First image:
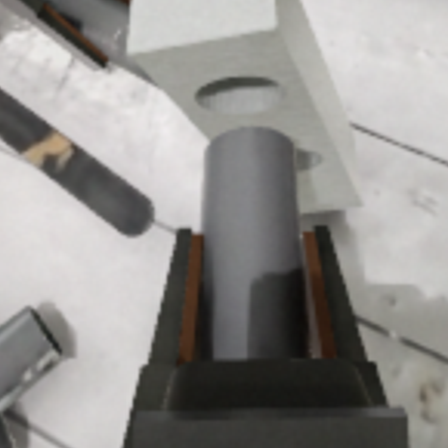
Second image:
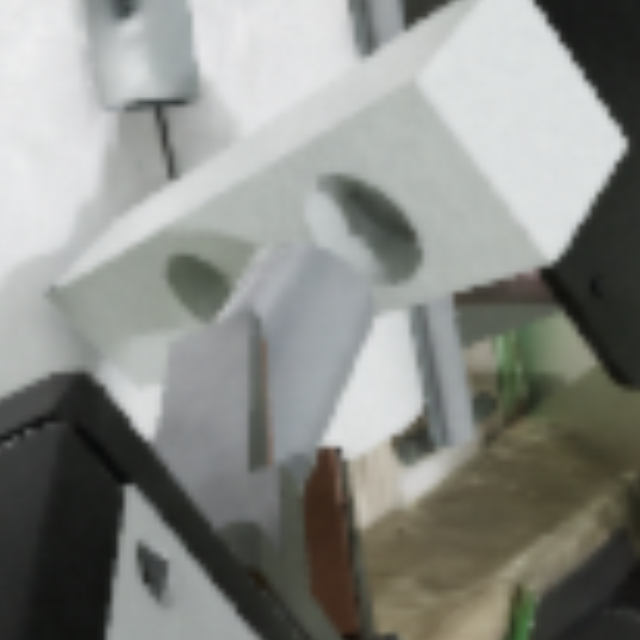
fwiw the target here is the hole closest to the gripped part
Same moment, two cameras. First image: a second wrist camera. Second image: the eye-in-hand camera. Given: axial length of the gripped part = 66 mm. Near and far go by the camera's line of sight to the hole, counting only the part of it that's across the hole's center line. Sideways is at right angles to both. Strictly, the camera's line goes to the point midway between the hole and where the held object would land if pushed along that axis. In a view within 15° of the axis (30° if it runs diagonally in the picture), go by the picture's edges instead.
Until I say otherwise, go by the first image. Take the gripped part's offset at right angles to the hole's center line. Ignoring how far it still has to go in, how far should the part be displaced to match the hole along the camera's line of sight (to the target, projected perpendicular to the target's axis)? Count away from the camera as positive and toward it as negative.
-4 mm
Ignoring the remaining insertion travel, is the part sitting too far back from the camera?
Yes.
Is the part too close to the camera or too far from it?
Too far
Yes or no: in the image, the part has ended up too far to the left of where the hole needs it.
No
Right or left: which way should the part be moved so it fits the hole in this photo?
left
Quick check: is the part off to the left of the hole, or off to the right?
It's off to the right.
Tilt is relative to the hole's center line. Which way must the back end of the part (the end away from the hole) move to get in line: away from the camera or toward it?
Away from the camera
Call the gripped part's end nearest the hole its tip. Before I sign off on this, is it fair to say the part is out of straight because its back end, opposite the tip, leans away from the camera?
No
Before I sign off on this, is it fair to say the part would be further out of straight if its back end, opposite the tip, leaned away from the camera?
No
